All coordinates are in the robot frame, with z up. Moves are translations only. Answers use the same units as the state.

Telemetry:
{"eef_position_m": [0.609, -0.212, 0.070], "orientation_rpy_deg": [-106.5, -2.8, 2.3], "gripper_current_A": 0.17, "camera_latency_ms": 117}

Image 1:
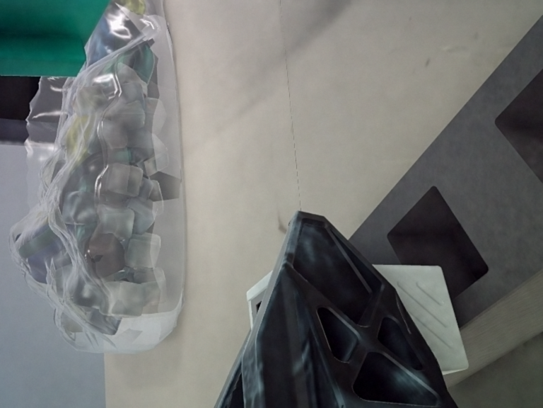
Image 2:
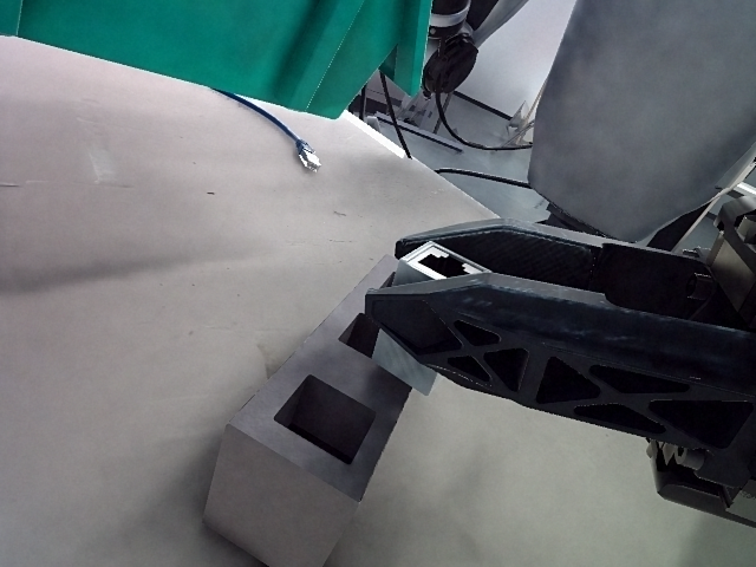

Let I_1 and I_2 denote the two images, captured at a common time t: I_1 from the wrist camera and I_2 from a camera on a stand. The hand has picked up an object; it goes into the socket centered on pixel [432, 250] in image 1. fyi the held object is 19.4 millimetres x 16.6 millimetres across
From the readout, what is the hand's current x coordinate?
0.609 m
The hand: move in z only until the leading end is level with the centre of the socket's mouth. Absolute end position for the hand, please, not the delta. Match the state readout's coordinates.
[0.609, -0.212, 0.066]
